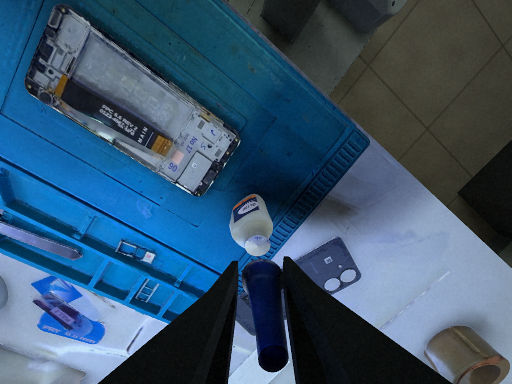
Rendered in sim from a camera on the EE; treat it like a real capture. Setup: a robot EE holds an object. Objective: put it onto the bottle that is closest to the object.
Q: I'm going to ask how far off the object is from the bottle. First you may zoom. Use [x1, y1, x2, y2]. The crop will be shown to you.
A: [160, 174, 370, 384]
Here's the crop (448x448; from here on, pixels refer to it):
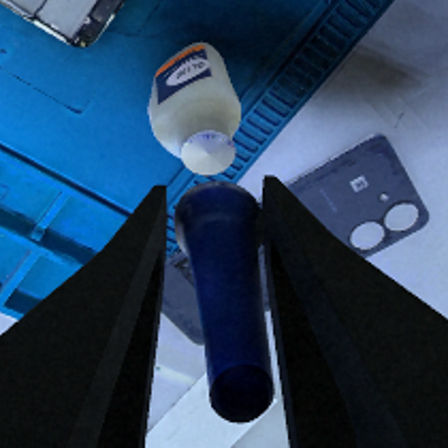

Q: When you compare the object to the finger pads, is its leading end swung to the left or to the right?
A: Left

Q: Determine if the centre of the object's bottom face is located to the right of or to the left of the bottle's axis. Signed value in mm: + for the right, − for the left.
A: -0.2

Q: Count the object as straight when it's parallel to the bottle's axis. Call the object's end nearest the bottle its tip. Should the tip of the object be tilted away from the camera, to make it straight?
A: No

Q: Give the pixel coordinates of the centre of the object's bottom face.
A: [217, 217]

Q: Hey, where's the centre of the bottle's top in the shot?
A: [208, 154]

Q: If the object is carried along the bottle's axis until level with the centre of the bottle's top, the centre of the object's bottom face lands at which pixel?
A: [207, 154]

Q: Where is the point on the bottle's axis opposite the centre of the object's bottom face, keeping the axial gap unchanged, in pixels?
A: [218, 217]

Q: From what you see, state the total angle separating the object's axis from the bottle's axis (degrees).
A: 10°

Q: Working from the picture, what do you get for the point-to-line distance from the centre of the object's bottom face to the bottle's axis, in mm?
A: 0.3 mm
